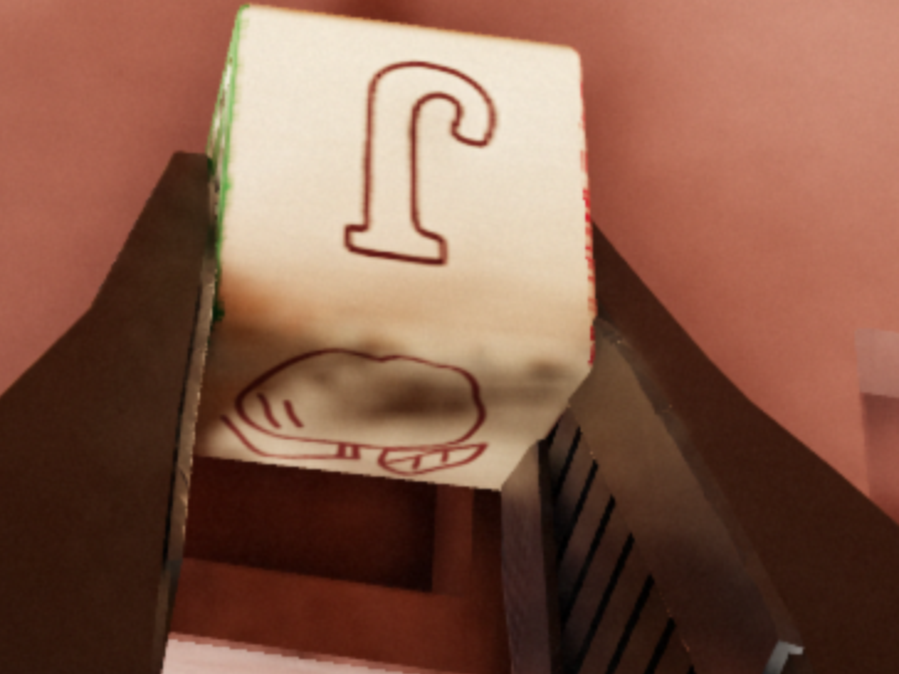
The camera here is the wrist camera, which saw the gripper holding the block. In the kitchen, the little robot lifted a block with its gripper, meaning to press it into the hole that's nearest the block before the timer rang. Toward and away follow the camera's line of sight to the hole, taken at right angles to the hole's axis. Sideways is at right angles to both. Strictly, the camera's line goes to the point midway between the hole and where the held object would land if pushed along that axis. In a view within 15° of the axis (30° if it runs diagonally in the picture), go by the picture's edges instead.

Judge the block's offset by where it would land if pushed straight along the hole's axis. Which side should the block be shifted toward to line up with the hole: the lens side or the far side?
the lens side
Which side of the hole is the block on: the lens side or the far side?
the far side
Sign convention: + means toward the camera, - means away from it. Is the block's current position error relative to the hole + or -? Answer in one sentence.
The error is -.
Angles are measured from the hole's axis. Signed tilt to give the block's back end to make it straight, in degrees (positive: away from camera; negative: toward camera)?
-5°
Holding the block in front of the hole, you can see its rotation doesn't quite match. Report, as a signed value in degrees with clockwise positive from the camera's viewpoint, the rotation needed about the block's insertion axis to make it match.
+2 degrees
